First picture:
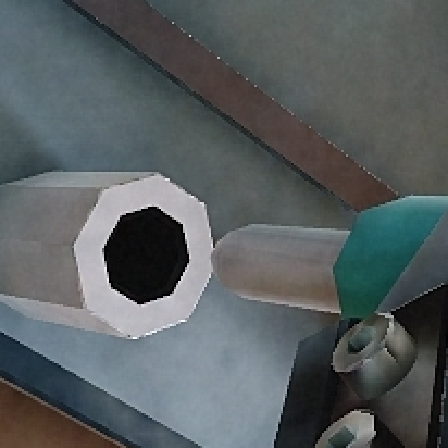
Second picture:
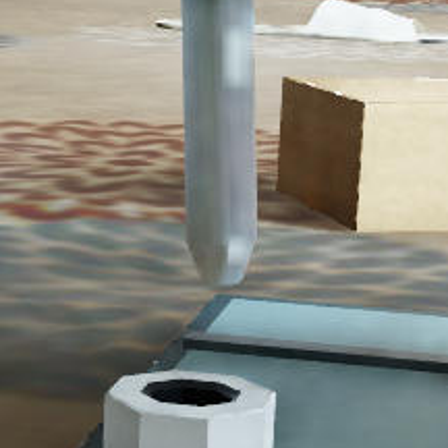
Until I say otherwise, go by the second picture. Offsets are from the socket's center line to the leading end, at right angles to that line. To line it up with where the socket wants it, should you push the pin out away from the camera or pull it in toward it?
Pull in
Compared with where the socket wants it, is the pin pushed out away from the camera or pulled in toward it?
Pushed out
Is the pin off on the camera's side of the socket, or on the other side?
the other side
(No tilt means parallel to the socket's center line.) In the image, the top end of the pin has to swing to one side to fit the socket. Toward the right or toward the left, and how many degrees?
Toward the right, 4°
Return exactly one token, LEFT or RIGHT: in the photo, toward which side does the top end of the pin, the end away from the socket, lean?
LEFT
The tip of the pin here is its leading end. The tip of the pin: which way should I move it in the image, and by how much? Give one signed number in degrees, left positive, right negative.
4°
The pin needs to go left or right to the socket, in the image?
Left
